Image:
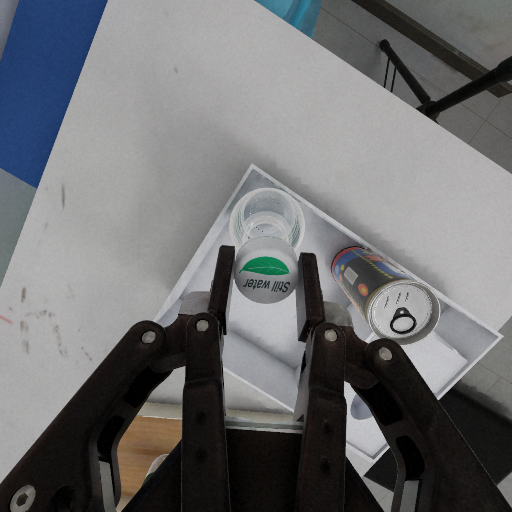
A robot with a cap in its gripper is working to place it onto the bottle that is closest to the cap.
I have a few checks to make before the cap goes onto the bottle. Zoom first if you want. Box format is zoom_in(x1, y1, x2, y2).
zoom_in(210, 170, 360, 320)
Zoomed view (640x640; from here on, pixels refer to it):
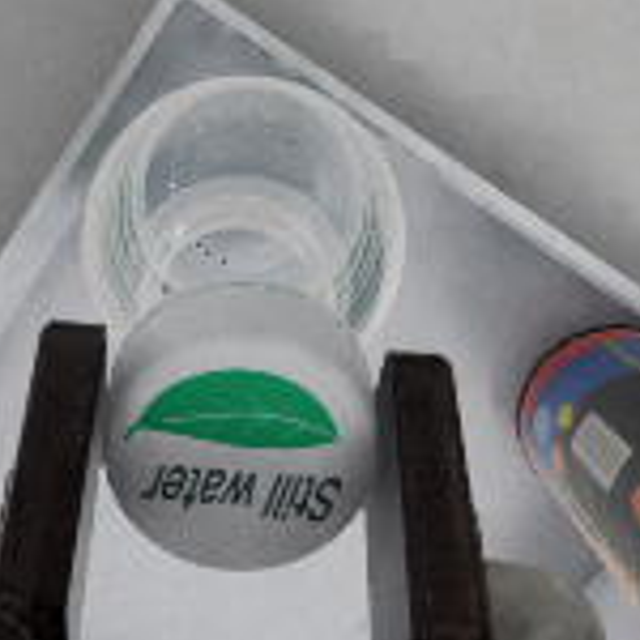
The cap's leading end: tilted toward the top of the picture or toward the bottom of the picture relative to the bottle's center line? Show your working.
Leading end at [239, 397]
10 mm back along its center line: [240, 435]
If it were straight, that would be at [238, 419]
The difference has a component of 16.2 px toward the bottom of the picture
At about 8.24 px/mm, that's 16.2 / 8.24 = 2.0 mm
Its back end leans asin(2.0 / 10) = 12° that way, so its leading end points toward the top of the picture
Final answer: Up
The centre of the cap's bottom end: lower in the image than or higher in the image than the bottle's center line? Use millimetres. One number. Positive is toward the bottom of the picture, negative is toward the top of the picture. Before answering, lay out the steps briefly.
Leading end at [239, 397], bottle at [235, 312]
Gap along the axis ≈ 5.5 mm
Pushed straight on, it lands at [240, 386]
Its miss has a component of 73.3 px toward the bottom of the picture
Scale that way ≈ 7.61 px/mm
Offset = 73.3 / 7.61 = 9.6 mm
Final answer: 9.6
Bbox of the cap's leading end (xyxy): [109, 274, 371, 509]
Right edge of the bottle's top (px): [336, 313]
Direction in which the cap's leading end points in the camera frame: [0.03, -0.42, 0.91]
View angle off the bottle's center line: 11 degrees
